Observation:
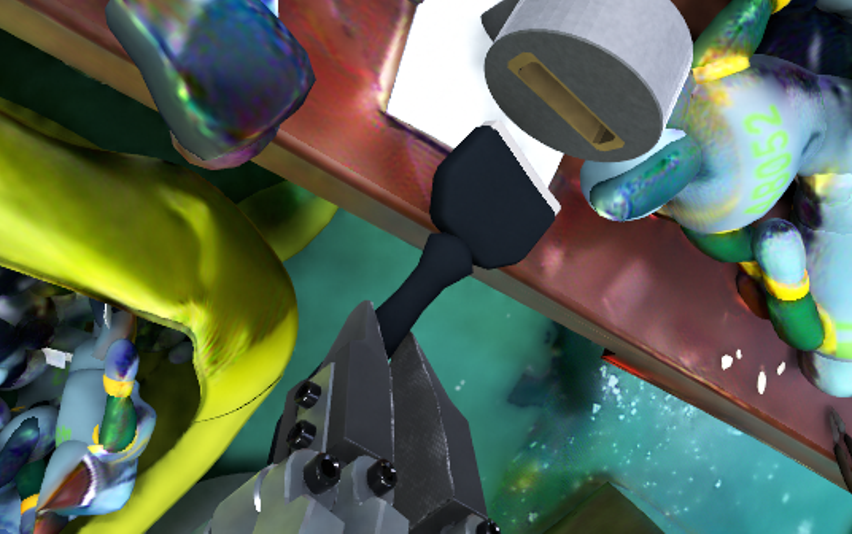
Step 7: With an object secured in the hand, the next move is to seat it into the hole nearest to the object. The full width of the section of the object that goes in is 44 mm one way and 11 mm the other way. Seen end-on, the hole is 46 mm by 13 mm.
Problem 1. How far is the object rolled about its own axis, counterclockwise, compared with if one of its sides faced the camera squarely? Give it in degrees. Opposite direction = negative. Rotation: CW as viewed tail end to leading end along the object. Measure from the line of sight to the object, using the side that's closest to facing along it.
-28
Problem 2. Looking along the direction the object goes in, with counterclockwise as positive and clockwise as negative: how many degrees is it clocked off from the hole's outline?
-9°
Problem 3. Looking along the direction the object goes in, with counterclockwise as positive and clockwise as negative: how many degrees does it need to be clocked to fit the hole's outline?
9°
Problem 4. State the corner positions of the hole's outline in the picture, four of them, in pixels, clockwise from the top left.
(515, 71), (535, 59), (617, 139), (595, 145)
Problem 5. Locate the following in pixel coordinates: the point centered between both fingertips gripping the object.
(382, 319)
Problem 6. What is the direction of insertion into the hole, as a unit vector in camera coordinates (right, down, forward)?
[0.45, -0.84, 0.31]
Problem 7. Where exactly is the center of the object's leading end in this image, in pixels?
(525, 165)
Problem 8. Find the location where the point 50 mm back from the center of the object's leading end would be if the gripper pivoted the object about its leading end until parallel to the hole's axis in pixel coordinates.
(458, 291)
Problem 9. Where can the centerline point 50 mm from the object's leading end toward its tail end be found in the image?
(431, 272)
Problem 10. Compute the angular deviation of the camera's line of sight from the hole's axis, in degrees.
56 degrees
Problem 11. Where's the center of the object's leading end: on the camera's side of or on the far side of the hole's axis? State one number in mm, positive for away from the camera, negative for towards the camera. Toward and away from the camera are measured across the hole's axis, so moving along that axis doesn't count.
-6.0
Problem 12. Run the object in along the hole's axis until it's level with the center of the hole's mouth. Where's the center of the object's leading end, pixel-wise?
(564, 93)
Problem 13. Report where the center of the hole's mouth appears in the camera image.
(567, 105)
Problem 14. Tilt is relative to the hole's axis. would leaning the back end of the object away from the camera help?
yes
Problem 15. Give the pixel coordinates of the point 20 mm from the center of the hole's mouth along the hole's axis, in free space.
(545, 147)
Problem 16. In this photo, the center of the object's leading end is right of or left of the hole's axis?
Left
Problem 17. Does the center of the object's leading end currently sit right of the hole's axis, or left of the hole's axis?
Left
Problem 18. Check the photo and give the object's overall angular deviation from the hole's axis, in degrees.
12 degrees
